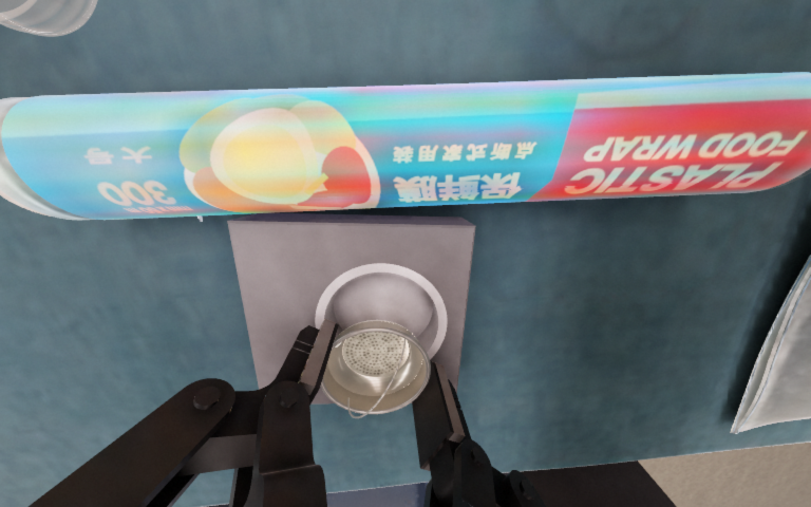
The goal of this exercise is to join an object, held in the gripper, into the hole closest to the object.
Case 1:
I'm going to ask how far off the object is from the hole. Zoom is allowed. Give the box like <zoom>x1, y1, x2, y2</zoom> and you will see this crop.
<zoom>240, 210, 520, 490</zoom>
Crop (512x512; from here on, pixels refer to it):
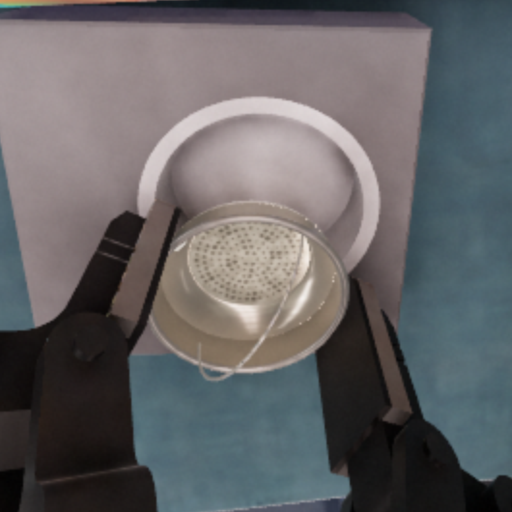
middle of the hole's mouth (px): (260, 210)
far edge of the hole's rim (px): (250, 294)
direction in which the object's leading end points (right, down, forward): [-0.08, -0.35, 0.93]
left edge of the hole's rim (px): (154, 201)
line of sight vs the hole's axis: 34°

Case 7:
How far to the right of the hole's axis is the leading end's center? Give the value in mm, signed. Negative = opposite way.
-1.4

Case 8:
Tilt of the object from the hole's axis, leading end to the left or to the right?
left

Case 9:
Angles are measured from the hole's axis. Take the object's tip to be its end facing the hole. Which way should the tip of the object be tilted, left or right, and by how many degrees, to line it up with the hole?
Right, 3 degrees

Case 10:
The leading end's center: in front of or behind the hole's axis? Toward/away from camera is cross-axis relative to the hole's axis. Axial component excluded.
behind

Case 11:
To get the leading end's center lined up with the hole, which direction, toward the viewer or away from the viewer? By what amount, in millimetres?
14.7 mm toward
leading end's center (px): (249, 258)
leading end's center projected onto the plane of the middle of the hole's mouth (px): (250, 254)
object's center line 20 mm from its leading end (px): (247, 318)

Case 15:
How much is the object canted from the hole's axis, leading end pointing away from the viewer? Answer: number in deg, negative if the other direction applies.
-3
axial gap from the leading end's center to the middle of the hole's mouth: 1.4 mm
